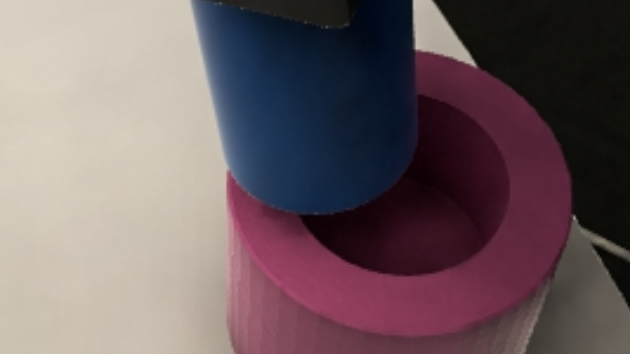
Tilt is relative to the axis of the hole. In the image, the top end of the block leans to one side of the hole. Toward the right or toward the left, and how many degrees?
Toward the left, 7.8°
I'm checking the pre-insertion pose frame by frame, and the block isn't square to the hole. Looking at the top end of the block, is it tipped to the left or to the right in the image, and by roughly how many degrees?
To the left, about 7.8°
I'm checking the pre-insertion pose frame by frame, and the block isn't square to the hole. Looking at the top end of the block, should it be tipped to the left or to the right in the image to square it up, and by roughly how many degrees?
To the right, about 7.8°
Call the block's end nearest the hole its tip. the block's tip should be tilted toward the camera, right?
no
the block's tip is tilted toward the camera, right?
yes
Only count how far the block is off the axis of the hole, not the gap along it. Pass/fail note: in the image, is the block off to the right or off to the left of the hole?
Off to the left
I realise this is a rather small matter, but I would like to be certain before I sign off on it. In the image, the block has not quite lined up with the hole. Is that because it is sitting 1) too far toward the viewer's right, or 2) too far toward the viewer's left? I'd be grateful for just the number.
2
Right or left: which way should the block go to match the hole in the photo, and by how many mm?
Right, 12.7 mm
